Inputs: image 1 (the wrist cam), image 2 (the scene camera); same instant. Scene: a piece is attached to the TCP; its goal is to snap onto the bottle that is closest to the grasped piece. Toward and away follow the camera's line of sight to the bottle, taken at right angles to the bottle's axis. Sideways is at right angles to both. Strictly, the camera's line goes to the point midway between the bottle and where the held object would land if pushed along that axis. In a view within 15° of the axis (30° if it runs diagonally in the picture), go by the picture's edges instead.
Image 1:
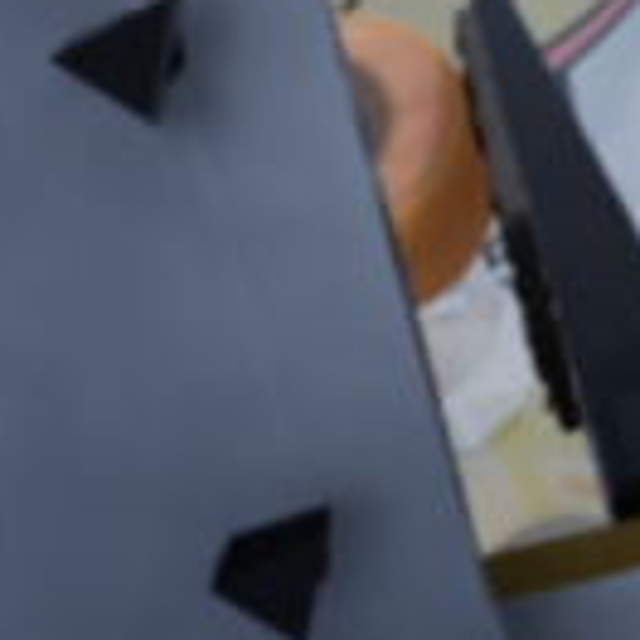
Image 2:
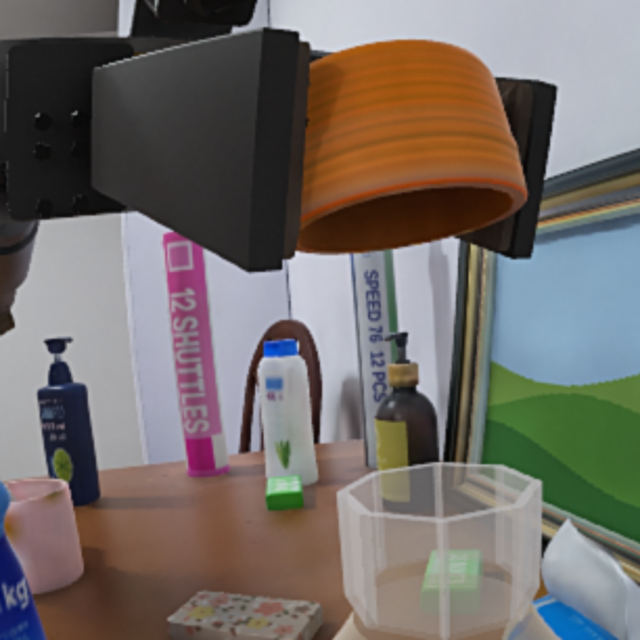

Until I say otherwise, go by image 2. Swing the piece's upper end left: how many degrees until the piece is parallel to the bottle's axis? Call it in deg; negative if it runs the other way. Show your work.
Lower end at (405, 223)
10 mm back along its center line: (390, 151)
If it were straight, that would be at (398, 148)
The difference has a component of 8.3 px left
At about 7.74 px/mm, that's 8.3 / 7.74 = 1.1 mm
Its upper end leans asin(1.1 / 10) = 6° that way, so its lower end points right
Answer: -6

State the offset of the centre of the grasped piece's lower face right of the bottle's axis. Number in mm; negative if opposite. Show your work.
Lower end at (405, 223), bottle at (439, 487)
Gap along the axis ≈ 33.8 mm
Pushed straight on, it lands at (422, 484)
Its miss has a component of 16.9 px left
Scale that way ≈ 7.67 px/mm
Offset = 16.9 / 7.67 = 2.2 mm
Answer: -2.2

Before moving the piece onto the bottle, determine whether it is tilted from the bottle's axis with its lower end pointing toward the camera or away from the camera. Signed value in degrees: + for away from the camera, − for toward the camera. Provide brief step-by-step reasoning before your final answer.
If it were straight, the piece would be seen about 98° from end-on
It's seen about 103° from end-on
Its upper end leans 103 - 98 = 5° away from the camera, so its lower end points toward the camera
Answer: -5
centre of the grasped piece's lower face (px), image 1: (365, 205)
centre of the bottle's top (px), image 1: (426, 327)
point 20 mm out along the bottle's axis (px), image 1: (389, 250)
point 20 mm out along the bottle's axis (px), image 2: (431, 330)
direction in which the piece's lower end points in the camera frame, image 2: [0.17, 0.99, 0.03]
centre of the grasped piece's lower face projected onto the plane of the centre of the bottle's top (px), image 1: (432, 343)
